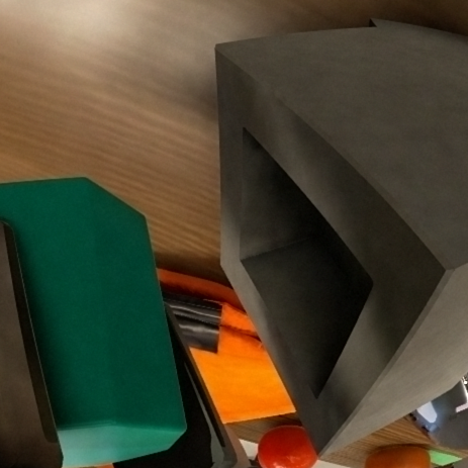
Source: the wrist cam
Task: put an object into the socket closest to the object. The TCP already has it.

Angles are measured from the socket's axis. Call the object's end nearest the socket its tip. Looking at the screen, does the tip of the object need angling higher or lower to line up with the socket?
Higher
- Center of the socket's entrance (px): (286,266)
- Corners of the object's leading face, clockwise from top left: (146,208), (190,429), (169,450), (137,265)

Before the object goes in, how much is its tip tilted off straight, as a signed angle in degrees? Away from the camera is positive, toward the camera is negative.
+6°
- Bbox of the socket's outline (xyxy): [238, 125, 374, 400]
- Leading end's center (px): (158,329)

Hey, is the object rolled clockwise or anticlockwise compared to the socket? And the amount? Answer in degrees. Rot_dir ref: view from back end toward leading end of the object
Clockwise, 10°

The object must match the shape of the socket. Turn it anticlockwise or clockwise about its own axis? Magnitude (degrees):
Anticlockwise, 10°

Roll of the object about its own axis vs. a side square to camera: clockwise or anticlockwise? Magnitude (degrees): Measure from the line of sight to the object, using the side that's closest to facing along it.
Anticlockwise, 24°
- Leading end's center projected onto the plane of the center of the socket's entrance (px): (292,285)

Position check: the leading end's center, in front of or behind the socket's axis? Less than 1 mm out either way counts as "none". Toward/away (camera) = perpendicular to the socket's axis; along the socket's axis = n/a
none
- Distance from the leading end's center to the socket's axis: 3.6 mm
